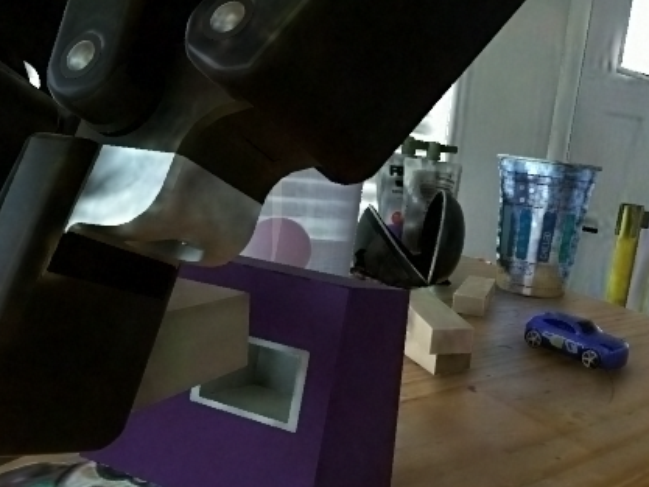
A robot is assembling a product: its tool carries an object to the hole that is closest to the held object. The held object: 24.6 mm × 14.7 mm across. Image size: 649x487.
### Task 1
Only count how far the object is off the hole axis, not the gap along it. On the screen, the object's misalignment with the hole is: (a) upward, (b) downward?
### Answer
(a) upward

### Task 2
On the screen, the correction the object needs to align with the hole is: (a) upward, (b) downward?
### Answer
(b) downward

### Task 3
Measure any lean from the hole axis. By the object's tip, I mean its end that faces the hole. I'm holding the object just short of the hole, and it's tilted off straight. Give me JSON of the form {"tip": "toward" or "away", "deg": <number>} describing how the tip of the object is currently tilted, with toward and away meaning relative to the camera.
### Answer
{"tip": "toward", "deg": 4}

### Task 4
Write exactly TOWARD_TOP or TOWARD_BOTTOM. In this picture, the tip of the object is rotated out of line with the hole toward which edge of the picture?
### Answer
TOWARD_TOP

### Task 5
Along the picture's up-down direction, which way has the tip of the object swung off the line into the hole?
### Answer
Upward

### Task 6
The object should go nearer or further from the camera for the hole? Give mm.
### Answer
Further, 5 mm.

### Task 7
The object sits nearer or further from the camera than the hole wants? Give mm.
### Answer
Nearer, 5 mm.
